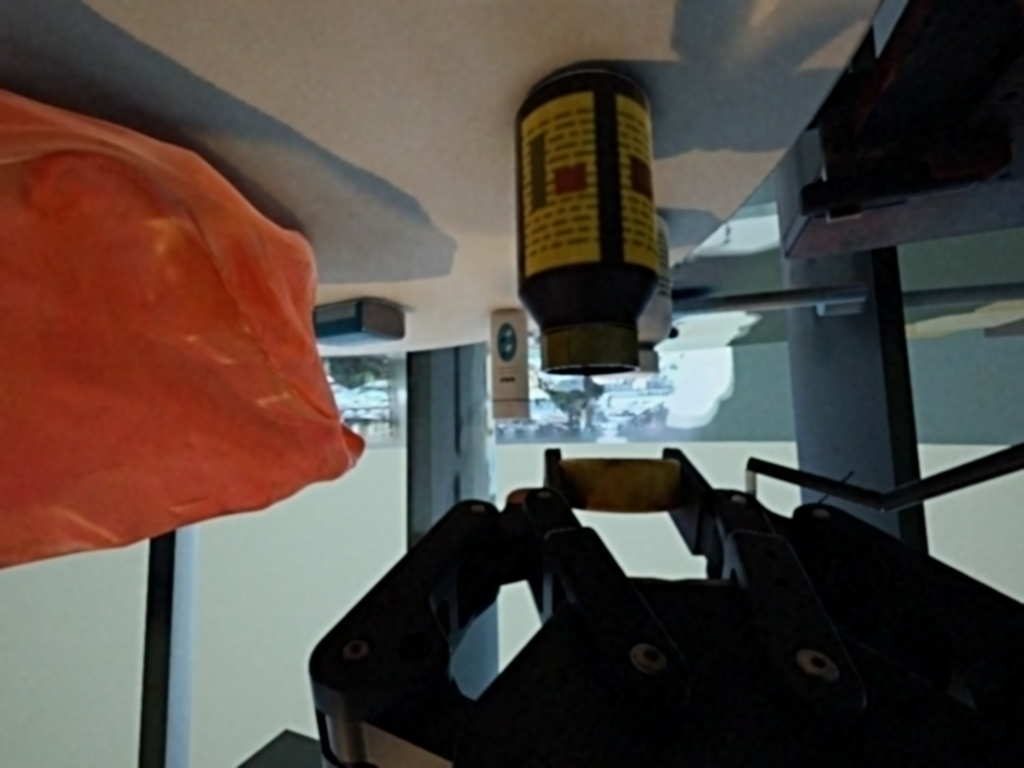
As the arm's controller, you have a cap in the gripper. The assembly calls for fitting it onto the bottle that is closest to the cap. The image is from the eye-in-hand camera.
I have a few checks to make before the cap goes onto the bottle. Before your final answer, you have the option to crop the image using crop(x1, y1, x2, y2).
crop(450, 300, 740, 590)
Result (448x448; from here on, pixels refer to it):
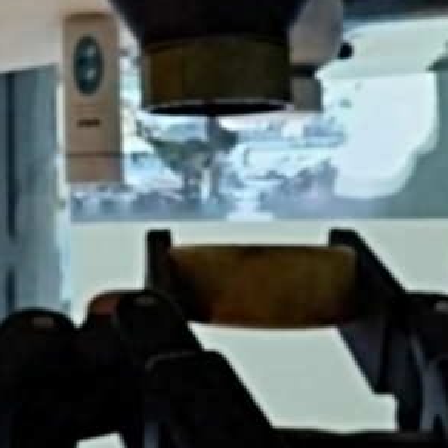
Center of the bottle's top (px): [215, 111]
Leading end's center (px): [257, 244]
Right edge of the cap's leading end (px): [353, 245]
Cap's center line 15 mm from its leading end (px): [259, 311]
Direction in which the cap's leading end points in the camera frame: [0.01, -0.99, 0.15]
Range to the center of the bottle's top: 15.8 cm
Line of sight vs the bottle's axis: 84°
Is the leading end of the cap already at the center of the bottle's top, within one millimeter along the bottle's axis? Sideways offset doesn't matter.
No
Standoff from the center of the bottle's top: 31 mm
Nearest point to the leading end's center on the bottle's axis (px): [221, 244]
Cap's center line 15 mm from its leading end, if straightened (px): [260, 310]
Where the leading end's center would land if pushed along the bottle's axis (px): [251, 109]
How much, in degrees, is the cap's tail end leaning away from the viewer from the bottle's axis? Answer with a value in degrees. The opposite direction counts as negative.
-4
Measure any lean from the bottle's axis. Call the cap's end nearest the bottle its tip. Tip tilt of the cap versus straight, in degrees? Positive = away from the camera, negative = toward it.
+4°
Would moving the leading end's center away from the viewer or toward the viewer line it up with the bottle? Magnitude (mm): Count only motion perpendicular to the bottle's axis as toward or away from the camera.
Unclear from this view: probably between 7 mm toward and 7 mm away. I'd look again from closer, or from another side.
